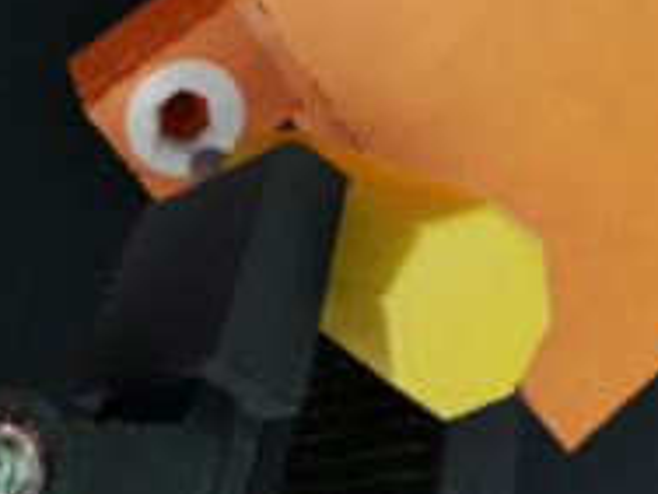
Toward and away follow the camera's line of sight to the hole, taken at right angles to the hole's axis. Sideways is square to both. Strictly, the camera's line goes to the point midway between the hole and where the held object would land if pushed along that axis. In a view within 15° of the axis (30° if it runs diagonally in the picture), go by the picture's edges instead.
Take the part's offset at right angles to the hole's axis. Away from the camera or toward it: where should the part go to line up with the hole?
Toward it

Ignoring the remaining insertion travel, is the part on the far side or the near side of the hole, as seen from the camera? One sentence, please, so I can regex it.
It is on the far side.

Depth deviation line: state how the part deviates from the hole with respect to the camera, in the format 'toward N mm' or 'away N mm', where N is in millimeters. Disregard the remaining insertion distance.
away 4.7 mm

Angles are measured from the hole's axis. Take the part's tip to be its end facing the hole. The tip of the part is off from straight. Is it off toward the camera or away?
away

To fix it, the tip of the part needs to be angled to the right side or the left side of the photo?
It needs to be angled to the right side.

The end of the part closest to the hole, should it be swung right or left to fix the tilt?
It should be swung right.

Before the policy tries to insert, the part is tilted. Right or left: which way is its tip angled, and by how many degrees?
Left, 12 degrees
